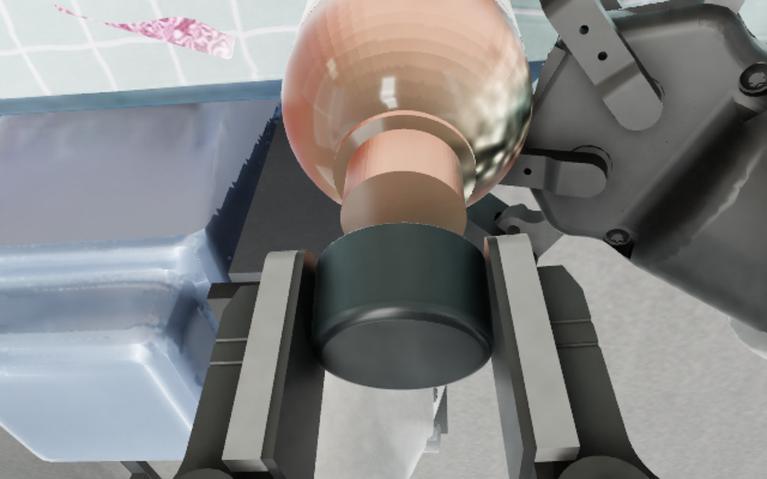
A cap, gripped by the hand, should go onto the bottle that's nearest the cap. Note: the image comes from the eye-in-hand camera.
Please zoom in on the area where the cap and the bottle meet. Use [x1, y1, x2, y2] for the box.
[180, 90, 530, 440]
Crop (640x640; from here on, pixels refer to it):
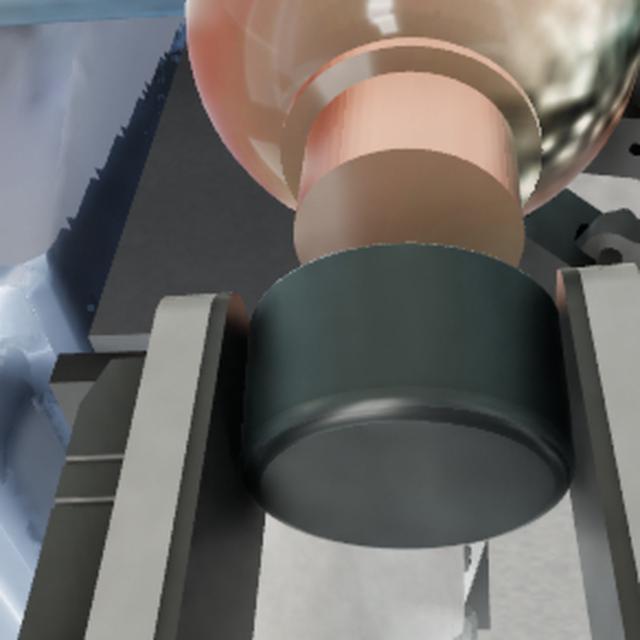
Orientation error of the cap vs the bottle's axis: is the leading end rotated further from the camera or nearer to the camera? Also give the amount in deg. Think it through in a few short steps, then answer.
If it were straight, the cap would be seen about 47° from end-on
It's seen about 57° from end-on
Its rear end leans 57 - 47 = 10° further from the camera, so its leading end points nearer to the camera
So: 10° nearer
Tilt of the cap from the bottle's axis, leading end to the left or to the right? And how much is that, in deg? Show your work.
Leading end at [405, 337]
10 mm back along its center line: [406, 427]
If it were straight, that would be at [403, 417]
The difference has a component of 3.5 px to the right
At about 10.81 px/mm, that's 3.5 / 10.81 = 0.3 mm
Its rear end leans asin(0.3 / 10) = 2° that way, so its leading end points to the left
So: 2° left
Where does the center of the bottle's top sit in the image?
[408, 241]
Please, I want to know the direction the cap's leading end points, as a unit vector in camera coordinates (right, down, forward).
[0.01, -0.80, 0.60]
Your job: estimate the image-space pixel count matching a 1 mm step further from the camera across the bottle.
6.9
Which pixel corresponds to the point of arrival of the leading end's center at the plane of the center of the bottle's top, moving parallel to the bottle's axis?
[407, 244]
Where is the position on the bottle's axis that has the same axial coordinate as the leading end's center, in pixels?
[406, 334]
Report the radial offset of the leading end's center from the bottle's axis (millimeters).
0.4
